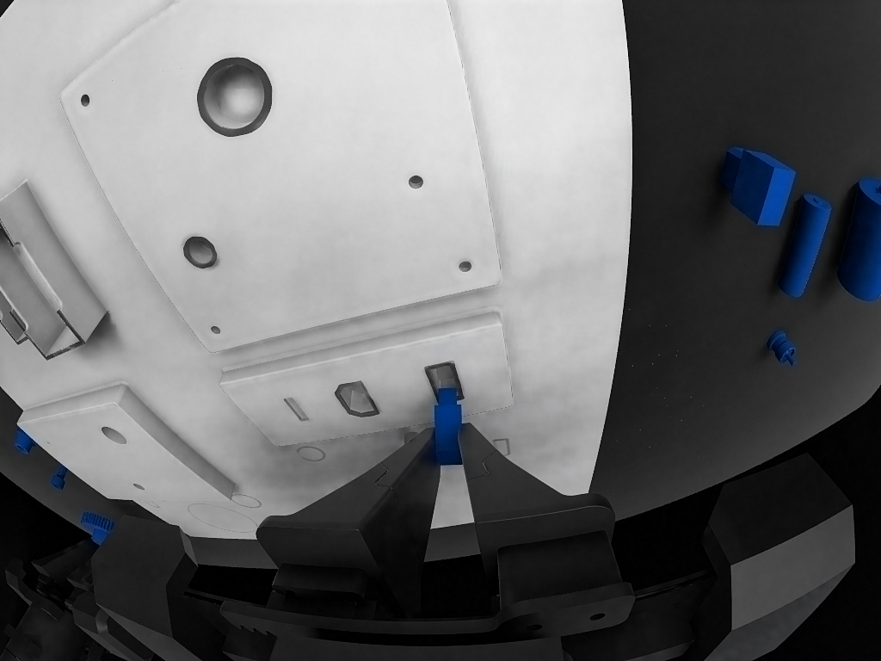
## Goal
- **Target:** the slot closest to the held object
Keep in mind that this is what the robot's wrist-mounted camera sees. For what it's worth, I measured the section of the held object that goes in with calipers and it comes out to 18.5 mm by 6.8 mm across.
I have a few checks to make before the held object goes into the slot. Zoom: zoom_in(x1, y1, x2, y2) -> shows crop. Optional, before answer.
zoom_in(380, 340, 520, 480)
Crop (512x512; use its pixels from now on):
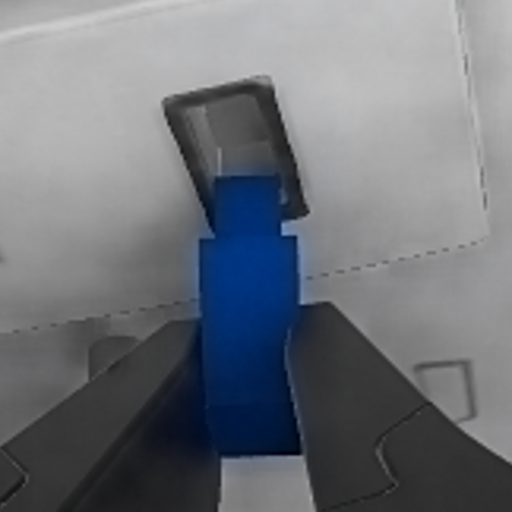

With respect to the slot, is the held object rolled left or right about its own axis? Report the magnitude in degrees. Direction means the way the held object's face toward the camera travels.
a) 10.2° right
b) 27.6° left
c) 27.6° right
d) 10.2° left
a

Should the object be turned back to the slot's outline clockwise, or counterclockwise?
counterclockwise

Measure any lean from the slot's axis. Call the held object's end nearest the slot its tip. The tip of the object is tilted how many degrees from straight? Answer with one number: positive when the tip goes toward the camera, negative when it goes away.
-3.5°

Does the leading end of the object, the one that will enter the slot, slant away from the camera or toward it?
away

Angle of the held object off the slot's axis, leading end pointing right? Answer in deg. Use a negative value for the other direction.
+3.9

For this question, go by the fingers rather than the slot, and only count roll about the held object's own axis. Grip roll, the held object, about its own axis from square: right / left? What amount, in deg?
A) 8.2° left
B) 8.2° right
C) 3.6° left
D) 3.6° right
B

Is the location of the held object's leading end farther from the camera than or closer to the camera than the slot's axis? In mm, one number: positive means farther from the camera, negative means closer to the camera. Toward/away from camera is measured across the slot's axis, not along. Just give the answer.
+9.6

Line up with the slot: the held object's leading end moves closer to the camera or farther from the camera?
Closer
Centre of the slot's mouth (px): (239, 160)
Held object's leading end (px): (249, 232)
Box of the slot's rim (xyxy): [183, 94, 291, 220]
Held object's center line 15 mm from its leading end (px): (252, 341)
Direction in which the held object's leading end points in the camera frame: [0.00, -0.63, 0.78]
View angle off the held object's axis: 49.5°
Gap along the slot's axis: 2.4 mm
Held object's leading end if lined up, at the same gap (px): (241, 177)
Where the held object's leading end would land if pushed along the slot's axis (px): (247, 215)
